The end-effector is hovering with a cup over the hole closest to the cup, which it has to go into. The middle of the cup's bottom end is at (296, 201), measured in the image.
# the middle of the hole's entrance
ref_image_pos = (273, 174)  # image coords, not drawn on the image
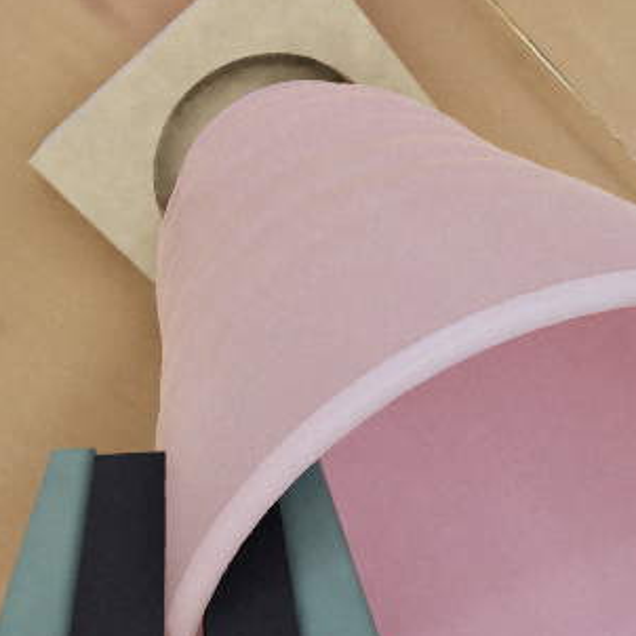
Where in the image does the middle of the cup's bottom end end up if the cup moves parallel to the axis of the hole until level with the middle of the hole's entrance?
(282, 181)
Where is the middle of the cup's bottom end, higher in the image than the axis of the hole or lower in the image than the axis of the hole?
lower
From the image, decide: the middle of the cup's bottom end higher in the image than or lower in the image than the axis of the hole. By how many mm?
1.9 mm lower
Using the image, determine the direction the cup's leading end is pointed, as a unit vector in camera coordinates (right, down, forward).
[-0.19, -0.35, 0.92]
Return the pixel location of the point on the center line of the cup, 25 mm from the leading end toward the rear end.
(330, 247)
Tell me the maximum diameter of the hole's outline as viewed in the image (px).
241
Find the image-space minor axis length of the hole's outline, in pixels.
227
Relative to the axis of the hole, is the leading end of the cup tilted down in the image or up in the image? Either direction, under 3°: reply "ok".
up
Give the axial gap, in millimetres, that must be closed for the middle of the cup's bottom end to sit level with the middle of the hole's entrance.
17.8 mm
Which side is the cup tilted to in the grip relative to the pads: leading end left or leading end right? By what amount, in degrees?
7° left
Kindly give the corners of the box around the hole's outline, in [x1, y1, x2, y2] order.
[153, 53, 389, 285]
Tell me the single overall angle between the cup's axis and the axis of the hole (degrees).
7
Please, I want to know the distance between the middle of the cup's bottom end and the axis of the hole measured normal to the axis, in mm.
3.0
